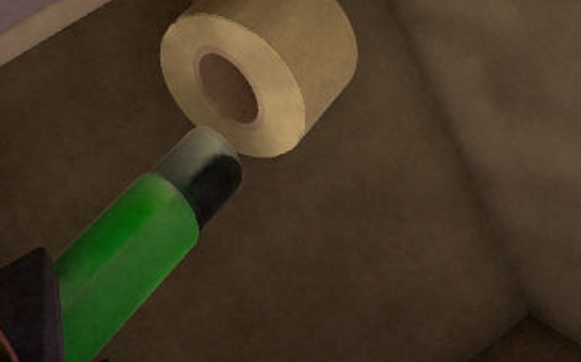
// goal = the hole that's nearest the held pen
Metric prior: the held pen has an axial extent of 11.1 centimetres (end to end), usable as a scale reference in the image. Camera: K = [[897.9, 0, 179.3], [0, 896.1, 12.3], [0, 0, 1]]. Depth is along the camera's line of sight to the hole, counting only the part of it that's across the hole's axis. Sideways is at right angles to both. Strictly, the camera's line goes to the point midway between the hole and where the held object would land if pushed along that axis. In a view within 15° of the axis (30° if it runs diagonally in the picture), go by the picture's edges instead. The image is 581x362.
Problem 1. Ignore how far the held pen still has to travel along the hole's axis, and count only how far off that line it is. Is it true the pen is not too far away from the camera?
No
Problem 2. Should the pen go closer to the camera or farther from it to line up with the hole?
Closer
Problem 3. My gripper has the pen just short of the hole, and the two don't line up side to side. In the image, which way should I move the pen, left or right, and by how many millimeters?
Left, 10 mm
